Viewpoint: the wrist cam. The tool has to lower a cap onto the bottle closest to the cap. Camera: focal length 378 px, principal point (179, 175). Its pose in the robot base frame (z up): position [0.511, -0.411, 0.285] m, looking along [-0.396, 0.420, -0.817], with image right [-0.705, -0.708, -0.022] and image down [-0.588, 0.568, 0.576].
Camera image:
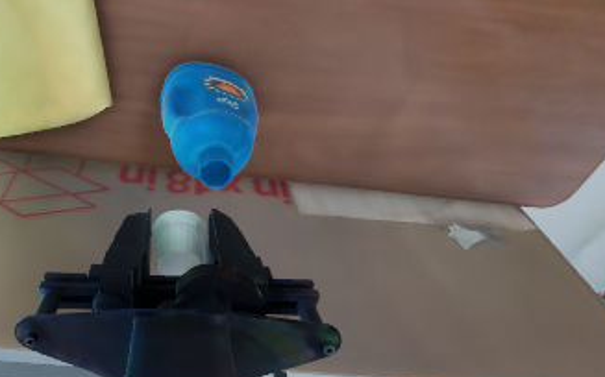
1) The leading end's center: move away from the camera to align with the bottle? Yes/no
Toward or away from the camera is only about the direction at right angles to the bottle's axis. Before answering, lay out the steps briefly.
Leading end at (179, 229), bottle at (216, 173)
Gap along the axis ≈ 36.0 mm
Pushed straight on, it lands at (180, 184)
Its miss has a component of 10.0 px away from the camera
Scale that way ≈ 1.45 px/mm
Offset = 10.0 / 1.45 = 6.9 mm
Final answer: No

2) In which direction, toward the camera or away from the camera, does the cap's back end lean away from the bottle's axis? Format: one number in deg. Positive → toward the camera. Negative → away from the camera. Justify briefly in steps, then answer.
If it were straight, the cap would be seen about 43° from end-on
It's seen about 44° from end-on
Its back end leans 44 - 43 = 1° away from the camera, so its leading end points toward the camera
Final answer: -1

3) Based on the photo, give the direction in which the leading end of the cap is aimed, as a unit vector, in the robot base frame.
[0.01, 0.01, -1.00]

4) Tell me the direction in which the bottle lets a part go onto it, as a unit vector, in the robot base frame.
[0.00, 0.00, -1.00]

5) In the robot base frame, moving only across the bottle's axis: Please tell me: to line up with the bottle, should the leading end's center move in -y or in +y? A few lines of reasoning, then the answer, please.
Move right ≈ 19.9 mm, along [-0.67, -0.75, 0.00]
Move away from the camera ≈ -6.9 mm, along [-0.75, 0.67, 0.00]
y: 19.9 × -0.75 + -6.9 × 0.67 = -19.5 mm
Final answer: -y

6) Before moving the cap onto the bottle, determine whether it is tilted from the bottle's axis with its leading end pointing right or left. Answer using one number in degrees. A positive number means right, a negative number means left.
-1
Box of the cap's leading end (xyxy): [152, 208, 206, 247]
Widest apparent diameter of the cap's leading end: 53 px
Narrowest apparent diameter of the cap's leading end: 39 px
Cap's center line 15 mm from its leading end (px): (179, 252)
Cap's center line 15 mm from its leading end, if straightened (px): (178, 251)
